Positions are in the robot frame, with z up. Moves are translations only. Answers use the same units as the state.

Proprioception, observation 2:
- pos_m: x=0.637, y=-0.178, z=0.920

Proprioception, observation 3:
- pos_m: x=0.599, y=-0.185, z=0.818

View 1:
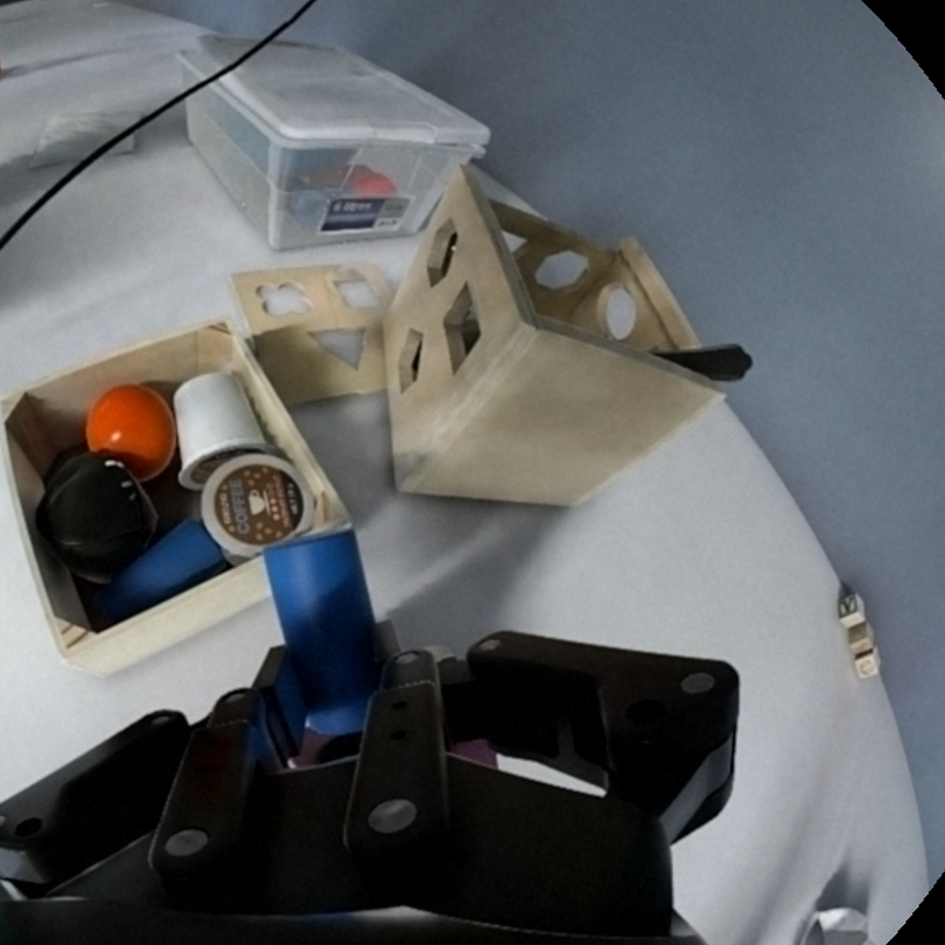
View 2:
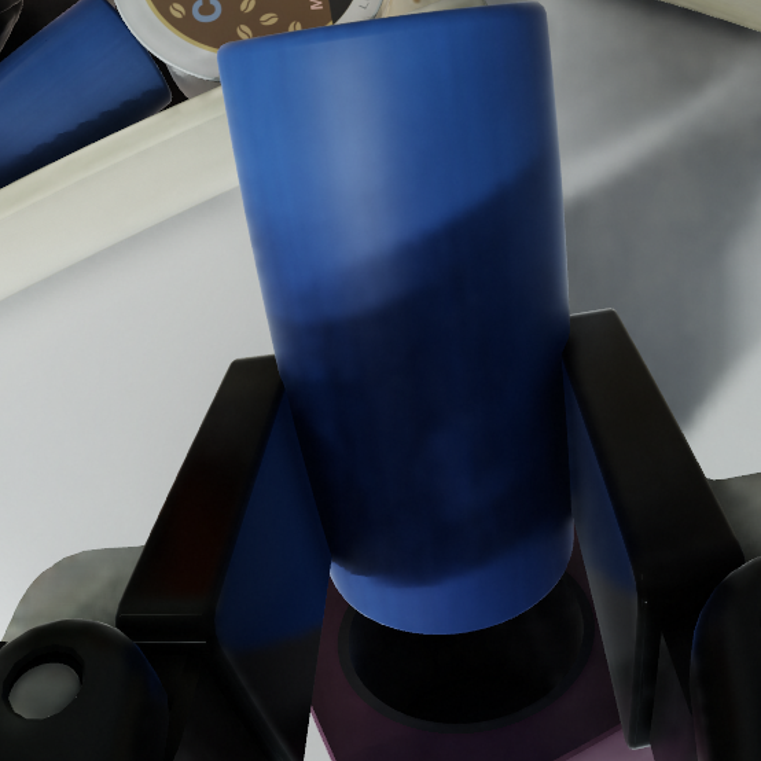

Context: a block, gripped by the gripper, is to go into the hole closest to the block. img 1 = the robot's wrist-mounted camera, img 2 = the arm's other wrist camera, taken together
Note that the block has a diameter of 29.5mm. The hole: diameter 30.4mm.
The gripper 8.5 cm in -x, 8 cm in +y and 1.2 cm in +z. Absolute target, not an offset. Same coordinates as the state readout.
x=0.514, y=-0.105, z=0.830
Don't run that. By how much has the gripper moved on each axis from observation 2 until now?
x=-0.038, y=-0.007, z=-0.102
